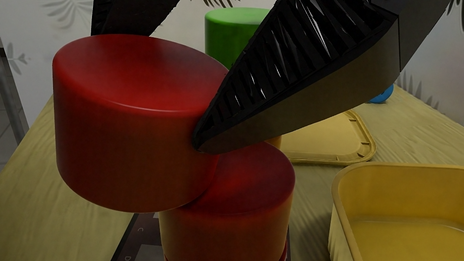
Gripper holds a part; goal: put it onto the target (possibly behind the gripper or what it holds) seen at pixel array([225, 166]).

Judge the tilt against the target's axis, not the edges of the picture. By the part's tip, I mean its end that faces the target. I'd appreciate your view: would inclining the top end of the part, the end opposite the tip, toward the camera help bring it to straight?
No
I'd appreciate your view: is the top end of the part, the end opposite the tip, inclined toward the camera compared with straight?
Yes
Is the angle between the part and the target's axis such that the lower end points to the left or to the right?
left
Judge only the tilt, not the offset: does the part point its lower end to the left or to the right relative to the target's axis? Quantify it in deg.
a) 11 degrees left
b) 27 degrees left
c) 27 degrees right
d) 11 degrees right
a
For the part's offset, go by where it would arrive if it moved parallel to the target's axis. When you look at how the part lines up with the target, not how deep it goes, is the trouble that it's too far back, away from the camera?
No
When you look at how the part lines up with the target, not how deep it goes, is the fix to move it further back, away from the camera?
Yes
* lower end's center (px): (140, 158)
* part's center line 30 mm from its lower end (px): (150, 84)
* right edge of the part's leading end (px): (213, 166)
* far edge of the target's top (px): (218, 131)
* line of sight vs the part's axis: 51 degrees
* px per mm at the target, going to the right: 2.6
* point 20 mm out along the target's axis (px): (227, 120)
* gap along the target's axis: 7 mm
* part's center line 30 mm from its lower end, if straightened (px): (131, 80)
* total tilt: 12 degrees
